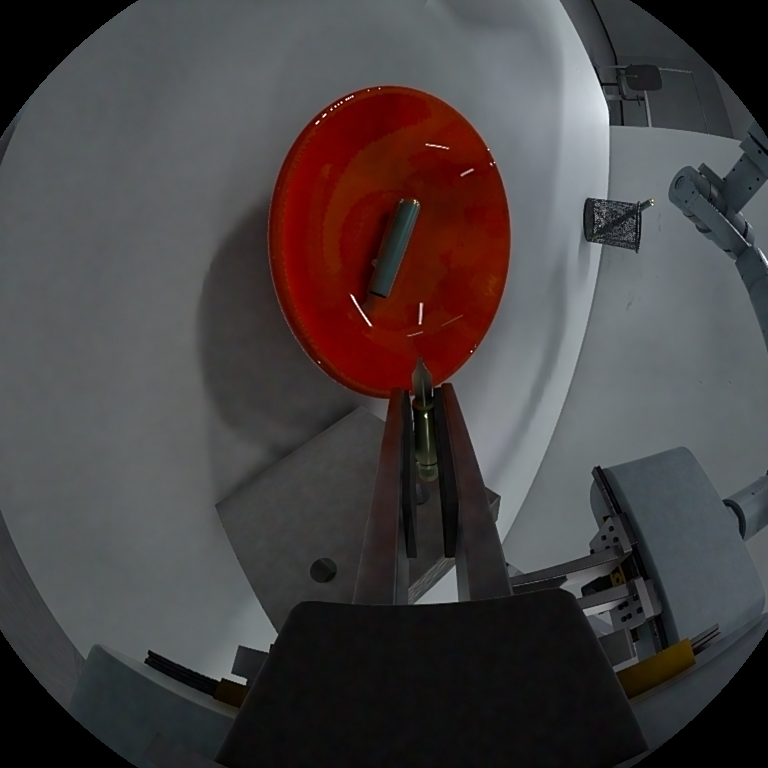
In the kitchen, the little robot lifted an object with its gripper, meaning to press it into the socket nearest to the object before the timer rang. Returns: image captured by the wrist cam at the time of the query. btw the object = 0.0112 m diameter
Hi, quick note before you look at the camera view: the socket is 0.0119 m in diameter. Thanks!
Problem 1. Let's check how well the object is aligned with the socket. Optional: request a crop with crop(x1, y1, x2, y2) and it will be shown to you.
crop(370, 420, 500, 550)
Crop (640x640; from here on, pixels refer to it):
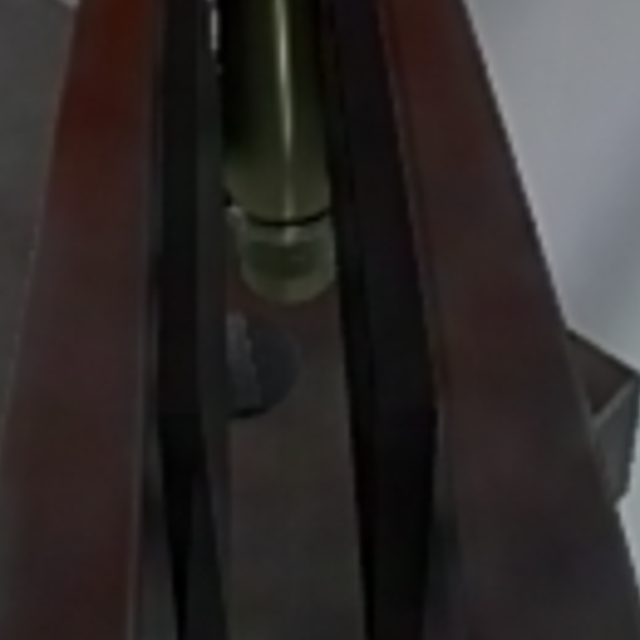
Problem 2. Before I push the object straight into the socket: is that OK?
No. Tilt the object's back end 4.1 deg to the left, pivoting on its leading end. Shift the object 6.5 mm to the left and 3.9 mm toward the viewer. Then slide it straight in.
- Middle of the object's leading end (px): (289, 268)
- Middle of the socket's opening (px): (235, 365)
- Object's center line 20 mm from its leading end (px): (280, 115)
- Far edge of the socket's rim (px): (225, 314)
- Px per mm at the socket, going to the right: 11.0
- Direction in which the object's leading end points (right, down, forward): [0.14, 0.81, 0.57]
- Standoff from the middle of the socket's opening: 7.7 mm
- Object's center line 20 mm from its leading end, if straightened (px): (262, 119)
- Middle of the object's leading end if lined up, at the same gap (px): (223, 318)
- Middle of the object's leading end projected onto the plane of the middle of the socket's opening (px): (298, 316)
